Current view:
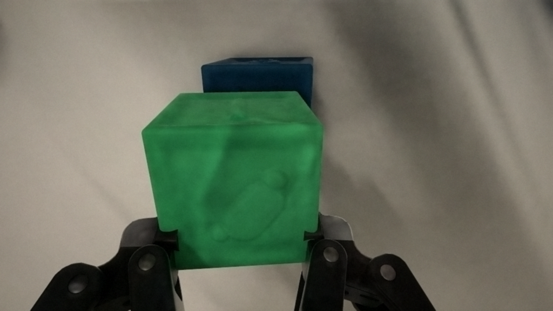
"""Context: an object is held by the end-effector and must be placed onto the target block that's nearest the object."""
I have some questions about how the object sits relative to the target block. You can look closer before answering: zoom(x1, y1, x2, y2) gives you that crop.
zoom(110, 10, 370, 270)
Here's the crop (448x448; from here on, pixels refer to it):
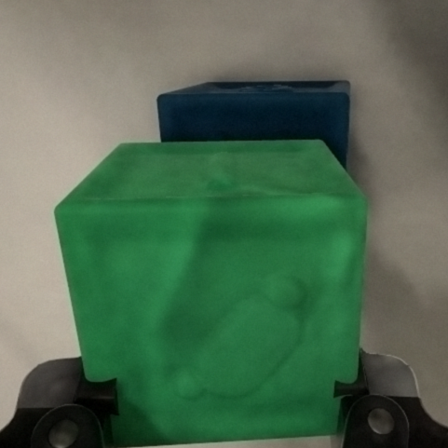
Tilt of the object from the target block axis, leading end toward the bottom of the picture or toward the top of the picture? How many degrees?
up, 1°
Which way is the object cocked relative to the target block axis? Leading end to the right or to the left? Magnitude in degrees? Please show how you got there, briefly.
Leading end at (227, 234)
50 mm back along its center line: (221, 328)
If it were straight, that would be at (170, 322)
The difference has a component of 49.5 px to the right
At about 4.96 px/mm, that's 49.5 / 4.96 = 10.0 mm
Its tail end leans asin(10.0 / 50) = 12° that way, so its leading end points to the left
Answer: left, 12°
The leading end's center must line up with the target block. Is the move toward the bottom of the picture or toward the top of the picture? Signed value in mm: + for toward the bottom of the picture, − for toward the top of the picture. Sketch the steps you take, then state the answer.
Leading end at (227, 234), target block at (253, 189)
Gap along the axis ≈ 11.4 mm
Pushed straight on, it lands at (236, 221)
Its miss has a component of 33.0 px toward the bottom of the picture
Scale that way ≈ 3.19 px/mm
Offset = 33.0 / 3.19 = 10.3 mm
Answer: -10.3
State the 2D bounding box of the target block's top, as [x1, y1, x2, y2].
[153, 92, 349, 276]
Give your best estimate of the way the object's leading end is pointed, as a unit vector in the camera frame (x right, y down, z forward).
[-0.08, -0.40, 0.91]
